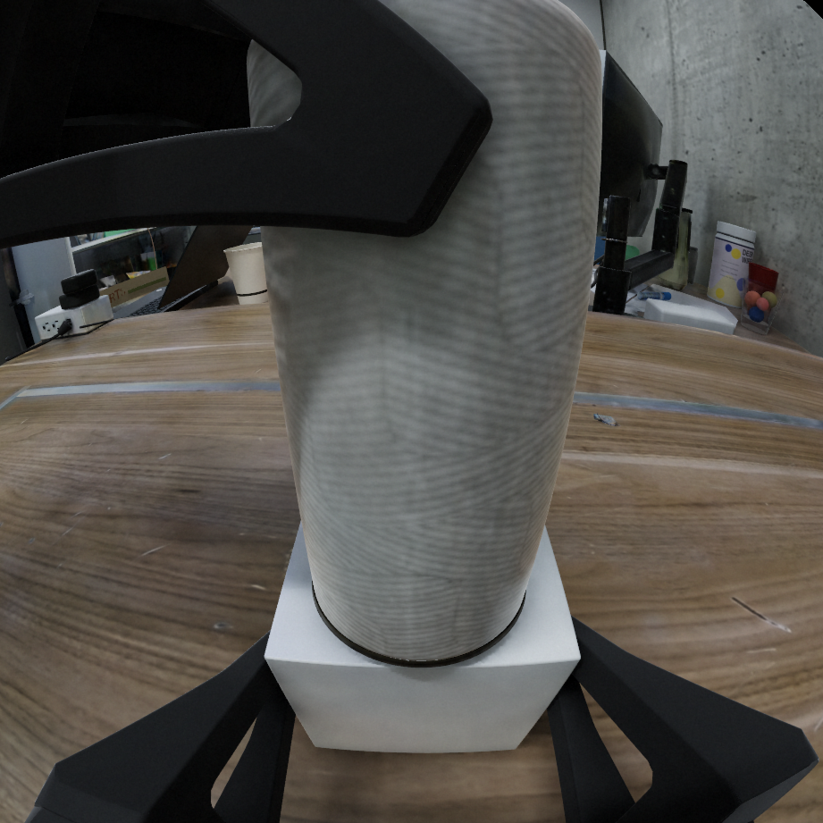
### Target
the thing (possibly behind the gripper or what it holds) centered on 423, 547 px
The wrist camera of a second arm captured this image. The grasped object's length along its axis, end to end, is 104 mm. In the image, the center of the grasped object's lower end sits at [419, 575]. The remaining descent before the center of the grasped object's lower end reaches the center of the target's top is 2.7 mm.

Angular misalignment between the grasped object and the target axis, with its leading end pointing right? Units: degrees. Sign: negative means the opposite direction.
-0.7

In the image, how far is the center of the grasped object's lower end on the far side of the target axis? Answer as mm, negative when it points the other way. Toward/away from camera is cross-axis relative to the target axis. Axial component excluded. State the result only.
-11.2

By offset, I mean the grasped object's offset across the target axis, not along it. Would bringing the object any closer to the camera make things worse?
Yes

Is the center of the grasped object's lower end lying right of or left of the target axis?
left

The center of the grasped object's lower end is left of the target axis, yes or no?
yes

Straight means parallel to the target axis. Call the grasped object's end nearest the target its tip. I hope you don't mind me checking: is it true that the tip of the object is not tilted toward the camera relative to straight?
No

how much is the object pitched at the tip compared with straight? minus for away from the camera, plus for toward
+3.5°
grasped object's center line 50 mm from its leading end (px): [427, 355]
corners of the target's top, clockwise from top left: [315, 466], [527, 466], [583, 659], [261, 658]
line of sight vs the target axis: 42.7°
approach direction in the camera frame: [0.05, 0.82, 0.58]
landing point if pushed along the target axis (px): [419, 582]
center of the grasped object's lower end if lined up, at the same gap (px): [423, 539]
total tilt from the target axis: 3.5°
